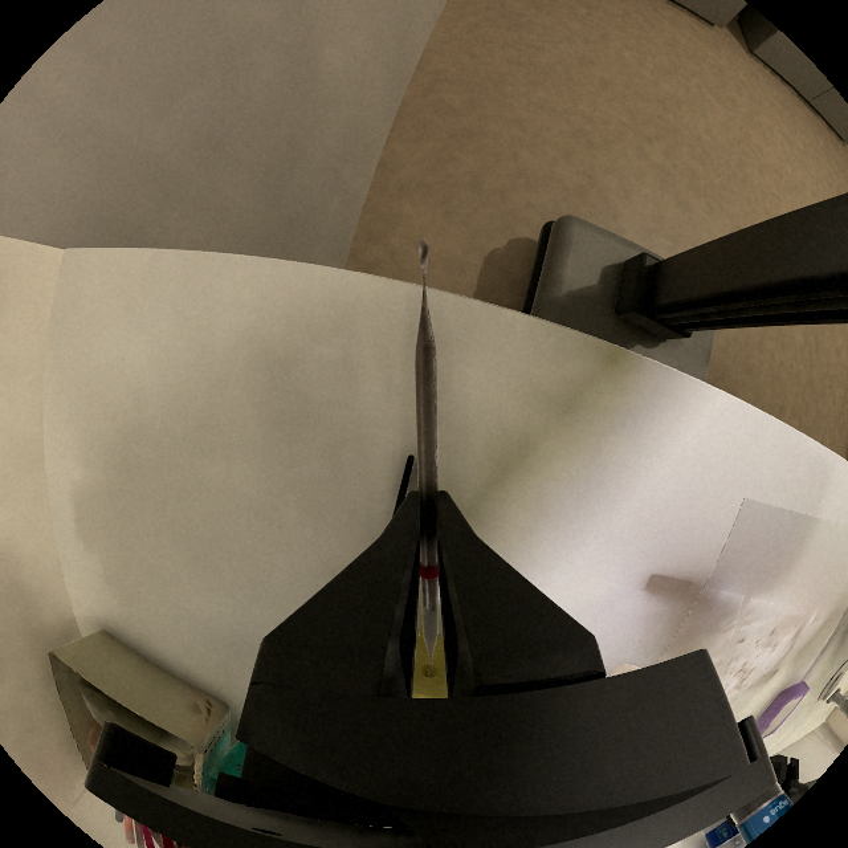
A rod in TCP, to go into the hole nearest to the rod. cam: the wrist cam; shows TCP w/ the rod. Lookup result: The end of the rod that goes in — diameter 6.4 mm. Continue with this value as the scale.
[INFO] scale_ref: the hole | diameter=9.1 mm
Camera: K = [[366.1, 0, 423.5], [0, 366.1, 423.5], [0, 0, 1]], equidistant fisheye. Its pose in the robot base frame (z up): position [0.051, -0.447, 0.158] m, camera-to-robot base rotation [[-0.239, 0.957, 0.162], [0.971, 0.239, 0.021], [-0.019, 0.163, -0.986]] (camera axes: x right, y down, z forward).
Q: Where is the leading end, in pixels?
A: (431, 676)
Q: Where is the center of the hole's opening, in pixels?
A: (429, 671)
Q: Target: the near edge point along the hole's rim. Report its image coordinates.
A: (426, 676)
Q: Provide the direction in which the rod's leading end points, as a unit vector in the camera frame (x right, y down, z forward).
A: [0.02, 0.96, 0.29]
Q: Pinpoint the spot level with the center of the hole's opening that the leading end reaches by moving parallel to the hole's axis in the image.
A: (429, 679)
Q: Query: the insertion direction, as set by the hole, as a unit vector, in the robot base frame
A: [1.00, 0.00, 0.00]
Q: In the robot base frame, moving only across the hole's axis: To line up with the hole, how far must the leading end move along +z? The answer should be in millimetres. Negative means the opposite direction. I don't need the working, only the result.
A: -6.1
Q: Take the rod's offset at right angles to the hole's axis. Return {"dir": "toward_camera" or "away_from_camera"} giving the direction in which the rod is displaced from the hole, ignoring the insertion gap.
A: {"dir": "toward_camera"}
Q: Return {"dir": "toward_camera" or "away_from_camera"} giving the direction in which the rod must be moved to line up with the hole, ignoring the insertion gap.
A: {"dir": "away_from_camera"}
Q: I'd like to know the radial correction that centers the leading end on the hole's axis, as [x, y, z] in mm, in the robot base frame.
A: [0.0, -0.1, -6.1]
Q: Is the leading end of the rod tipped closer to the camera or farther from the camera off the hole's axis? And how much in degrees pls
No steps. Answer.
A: Farther, 11 degrees
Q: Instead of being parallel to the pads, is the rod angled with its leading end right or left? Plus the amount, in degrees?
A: 0 degrees
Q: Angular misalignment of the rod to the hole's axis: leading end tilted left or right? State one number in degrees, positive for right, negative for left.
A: +12
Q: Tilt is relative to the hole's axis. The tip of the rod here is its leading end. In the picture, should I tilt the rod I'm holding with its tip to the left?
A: Yes
